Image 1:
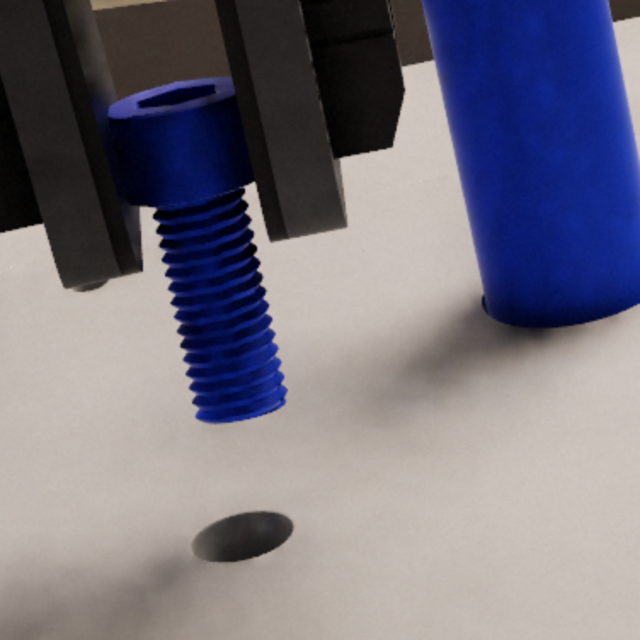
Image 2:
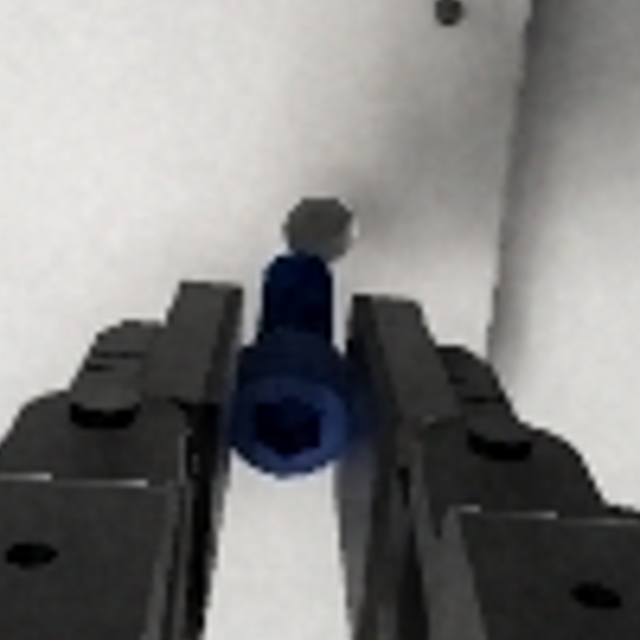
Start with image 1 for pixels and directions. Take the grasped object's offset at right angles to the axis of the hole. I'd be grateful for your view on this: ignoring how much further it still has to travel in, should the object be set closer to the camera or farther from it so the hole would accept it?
closer
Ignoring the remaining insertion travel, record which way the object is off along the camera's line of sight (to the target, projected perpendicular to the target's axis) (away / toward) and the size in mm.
Away, 2.5 mm
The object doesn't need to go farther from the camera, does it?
No, it doesn't.
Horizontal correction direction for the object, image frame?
left
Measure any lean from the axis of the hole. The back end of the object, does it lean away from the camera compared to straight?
Yes
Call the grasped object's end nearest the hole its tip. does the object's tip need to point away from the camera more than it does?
yes
